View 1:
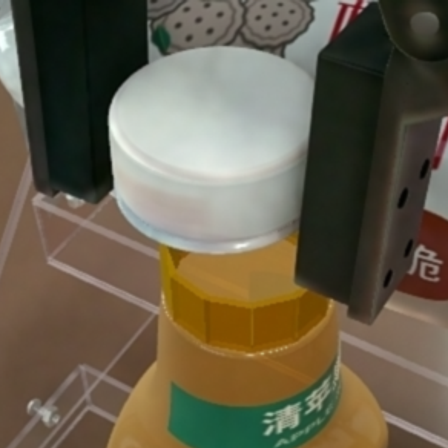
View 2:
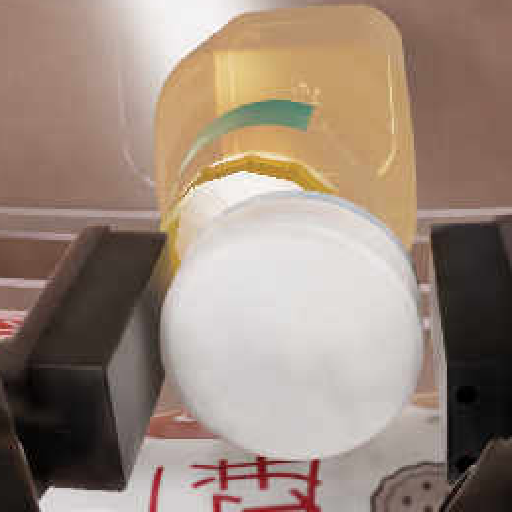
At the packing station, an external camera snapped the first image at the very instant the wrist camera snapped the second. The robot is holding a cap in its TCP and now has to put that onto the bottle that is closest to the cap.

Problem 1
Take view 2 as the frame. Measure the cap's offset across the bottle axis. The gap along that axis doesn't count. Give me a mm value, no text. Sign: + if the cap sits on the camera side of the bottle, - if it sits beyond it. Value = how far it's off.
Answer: -1.1
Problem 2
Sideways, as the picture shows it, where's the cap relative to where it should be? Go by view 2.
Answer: Too far right
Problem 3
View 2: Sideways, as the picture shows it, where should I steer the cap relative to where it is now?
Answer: Further left
